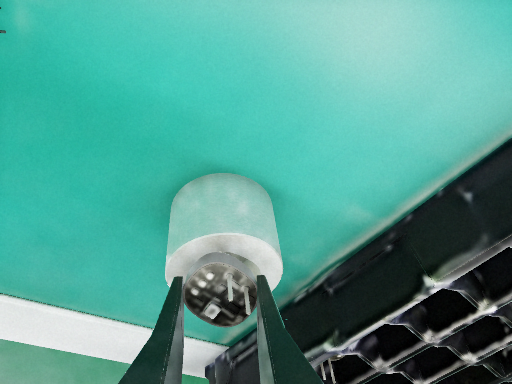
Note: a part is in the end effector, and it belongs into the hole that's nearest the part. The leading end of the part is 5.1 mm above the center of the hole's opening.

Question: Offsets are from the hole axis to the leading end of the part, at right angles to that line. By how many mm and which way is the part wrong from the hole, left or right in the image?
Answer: 1.6 mm left
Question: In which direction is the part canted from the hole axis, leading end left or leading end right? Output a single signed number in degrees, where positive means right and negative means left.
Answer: 0.4
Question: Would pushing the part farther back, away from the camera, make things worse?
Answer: No
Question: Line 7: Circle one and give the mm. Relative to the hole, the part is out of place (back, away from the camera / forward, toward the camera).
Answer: Forward, toward the camera, 2.6 mm
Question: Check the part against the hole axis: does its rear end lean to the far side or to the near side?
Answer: near side
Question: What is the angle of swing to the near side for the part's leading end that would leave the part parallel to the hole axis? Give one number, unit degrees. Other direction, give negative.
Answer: 22.8
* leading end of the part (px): (221, 281)
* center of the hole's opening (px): (224, 275)
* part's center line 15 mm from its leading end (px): (221, 302)
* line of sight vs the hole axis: 51.2°
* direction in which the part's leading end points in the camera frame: [-0.09, -0.30, 0.95]
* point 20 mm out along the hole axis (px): (226, 318)
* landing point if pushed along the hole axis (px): (220, 271)
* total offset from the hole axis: 3.0 mm
